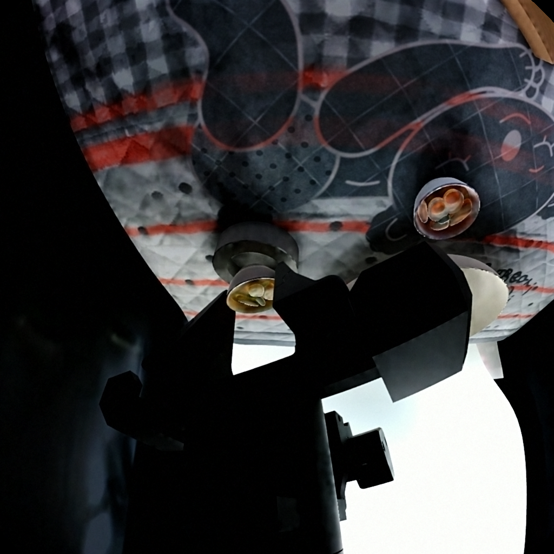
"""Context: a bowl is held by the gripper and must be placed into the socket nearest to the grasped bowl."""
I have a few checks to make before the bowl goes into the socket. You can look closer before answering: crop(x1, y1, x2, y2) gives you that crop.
crop(180, 210, 290, 320)
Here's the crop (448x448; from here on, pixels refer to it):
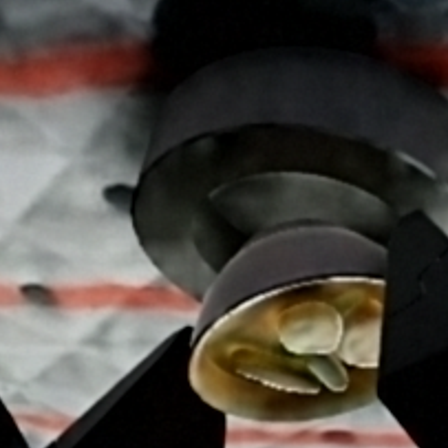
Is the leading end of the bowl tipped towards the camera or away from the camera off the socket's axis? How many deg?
Away, 5°
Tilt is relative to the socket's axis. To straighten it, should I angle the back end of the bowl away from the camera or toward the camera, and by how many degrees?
Away from the camera, 5 degrees
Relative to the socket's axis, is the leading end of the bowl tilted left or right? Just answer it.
Left
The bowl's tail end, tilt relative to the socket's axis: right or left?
Right
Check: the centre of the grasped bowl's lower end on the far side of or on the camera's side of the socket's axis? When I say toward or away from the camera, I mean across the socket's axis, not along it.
Camera's side
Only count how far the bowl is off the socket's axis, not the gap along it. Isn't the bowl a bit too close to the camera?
Yes
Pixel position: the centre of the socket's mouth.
(303, 246)
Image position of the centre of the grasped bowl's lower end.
(295, 259)
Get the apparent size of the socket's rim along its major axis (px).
227 px
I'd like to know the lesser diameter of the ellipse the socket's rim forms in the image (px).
133 px
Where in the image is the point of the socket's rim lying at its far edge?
(292, 306)
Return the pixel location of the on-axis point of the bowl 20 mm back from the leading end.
(317, 355)
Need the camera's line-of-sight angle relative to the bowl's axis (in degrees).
53°
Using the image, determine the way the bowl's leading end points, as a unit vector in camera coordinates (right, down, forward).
[-0.22, -0.79, 0.58]
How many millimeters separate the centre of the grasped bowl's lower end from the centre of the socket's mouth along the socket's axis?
4.6 mm
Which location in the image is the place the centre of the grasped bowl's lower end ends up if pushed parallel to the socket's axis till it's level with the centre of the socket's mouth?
(299, 238)
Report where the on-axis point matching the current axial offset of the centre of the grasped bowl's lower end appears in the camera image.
(299, 267)
